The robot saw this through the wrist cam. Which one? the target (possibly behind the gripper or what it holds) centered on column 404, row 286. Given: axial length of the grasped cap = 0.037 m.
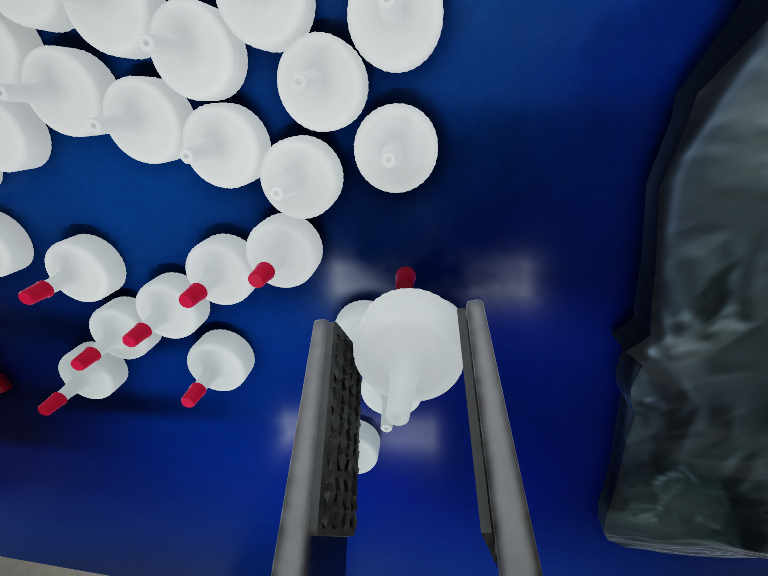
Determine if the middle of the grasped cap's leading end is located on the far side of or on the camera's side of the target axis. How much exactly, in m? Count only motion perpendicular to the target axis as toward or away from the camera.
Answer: Far side, 0.0038 m

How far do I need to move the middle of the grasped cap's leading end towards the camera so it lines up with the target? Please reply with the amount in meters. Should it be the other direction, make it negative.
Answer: +0.0038

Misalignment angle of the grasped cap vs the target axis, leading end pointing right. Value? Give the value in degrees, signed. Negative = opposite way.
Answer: +2
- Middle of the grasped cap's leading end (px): (411, 334)
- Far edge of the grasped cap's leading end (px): (405, 376)
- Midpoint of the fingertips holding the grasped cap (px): (404, 332)
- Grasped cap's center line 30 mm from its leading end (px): (400, 397)
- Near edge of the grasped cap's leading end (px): (417, 287)
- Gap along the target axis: 0.0261 m
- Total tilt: 2 degrees
